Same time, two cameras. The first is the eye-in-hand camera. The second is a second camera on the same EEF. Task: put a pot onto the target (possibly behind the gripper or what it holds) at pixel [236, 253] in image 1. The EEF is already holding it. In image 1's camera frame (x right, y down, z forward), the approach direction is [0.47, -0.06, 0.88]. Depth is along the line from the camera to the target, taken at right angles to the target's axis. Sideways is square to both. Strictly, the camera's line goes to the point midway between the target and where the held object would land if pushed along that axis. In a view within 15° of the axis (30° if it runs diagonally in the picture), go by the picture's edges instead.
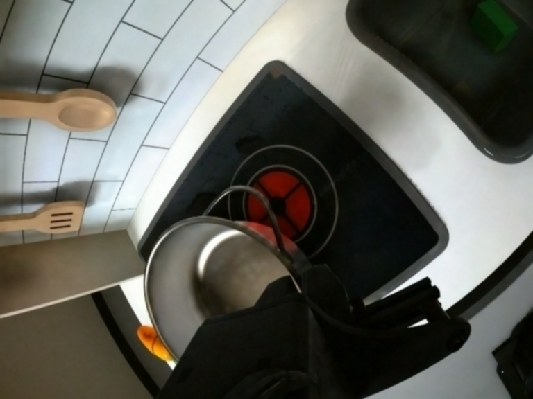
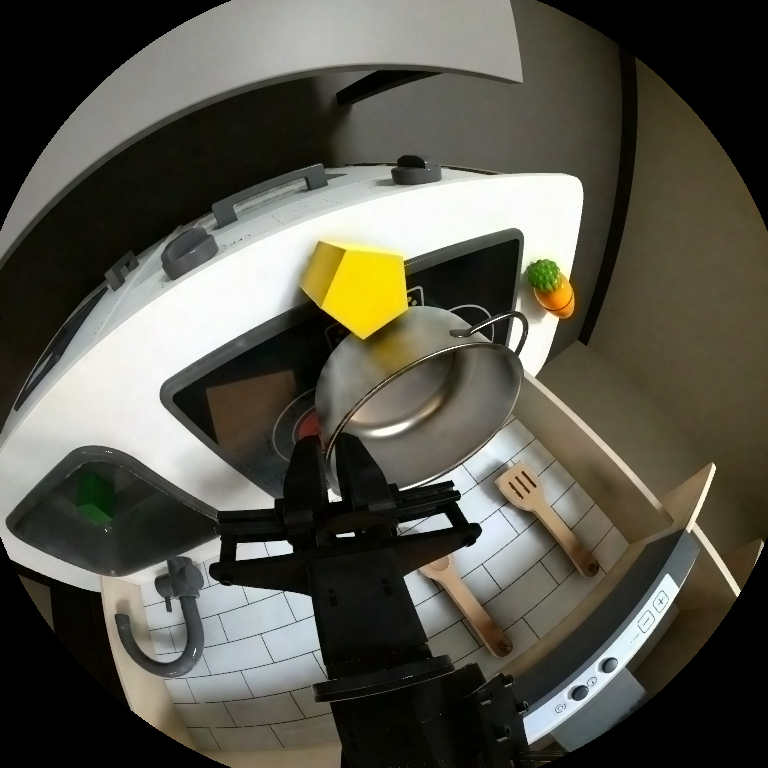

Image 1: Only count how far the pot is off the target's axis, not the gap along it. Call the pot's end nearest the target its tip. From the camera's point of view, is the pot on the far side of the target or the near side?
The near side
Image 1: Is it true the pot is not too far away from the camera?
Yes
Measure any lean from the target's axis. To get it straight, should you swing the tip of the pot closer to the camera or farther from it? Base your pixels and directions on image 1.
closer
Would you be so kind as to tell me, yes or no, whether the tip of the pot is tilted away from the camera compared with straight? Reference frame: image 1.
Yes
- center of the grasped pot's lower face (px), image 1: (251, 291)
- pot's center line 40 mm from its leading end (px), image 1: (223, 312)
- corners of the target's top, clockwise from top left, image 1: (273, 66), (442, 239), (218, 370), (139, 250)
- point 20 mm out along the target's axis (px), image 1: (221, 259)
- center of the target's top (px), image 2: (393, 388)
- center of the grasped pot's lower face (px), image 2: (395, 376)
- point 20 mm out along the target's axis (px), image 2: (406, 405)
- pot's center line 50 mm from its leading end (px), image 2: (433, 434)
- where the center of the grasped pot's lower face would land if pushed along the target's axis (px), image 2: (381, 360)
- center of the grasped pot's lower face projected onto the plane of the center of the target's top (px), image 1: (263, 283)
